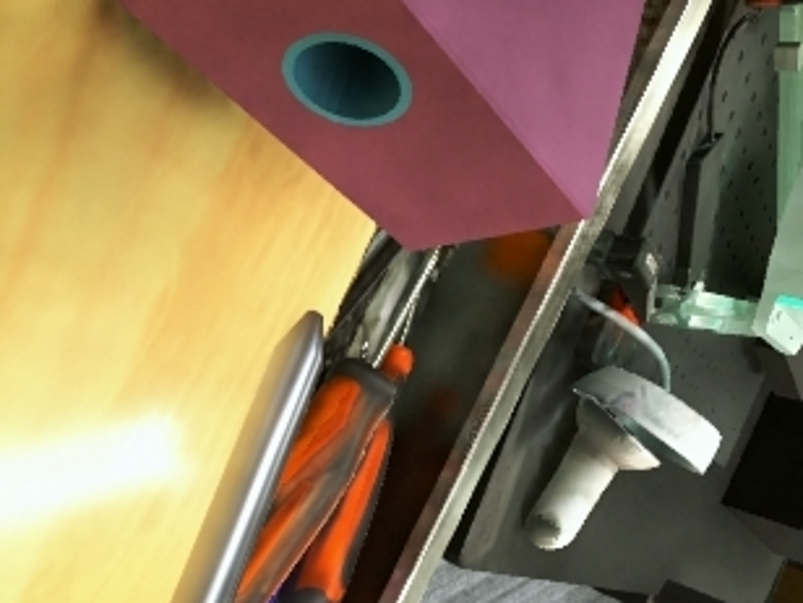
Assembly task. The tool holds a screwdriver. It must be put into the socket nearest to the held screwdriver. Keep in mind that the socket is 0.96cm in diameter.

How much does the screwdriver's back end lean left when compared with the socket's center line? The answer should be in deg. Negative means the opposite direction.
5
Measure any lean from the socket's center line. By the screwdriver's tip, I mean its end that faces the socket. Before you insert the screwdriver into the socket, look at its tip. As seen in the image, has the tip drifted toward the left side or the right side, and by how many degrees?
The right side, 5 degrees
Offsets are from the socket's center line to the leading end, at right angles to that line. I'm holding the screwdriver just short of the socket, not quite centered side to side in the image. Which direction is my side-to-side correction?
Leftward.
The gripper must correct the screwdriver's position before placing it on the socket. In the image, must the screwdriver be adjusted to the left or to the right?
To the left
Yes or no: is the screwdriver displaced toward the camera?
No
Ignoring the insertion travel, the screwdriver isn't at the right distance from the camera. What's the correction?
Bring it closer to the camera.
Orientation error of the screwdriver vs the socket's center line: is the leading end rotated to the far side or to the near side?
Far side
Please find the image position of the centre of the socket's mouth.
(346, 82)
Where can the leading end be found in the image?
(314, 315)
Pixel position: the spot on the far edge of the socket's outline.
(337, 115)
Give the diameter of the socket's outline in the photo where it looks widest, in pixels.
112 px
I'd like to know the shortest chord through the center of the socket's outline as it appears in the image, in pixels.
72 px
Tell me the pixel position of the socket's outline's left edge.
(292, 65)
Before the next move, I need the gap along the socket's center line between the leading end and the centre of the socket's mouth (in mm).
20.6 mm
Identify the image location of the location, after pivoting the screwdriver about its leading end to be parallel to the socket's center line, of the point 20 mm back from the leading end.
(247, 543)
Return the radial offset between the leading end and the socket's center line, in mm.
3.2 mm
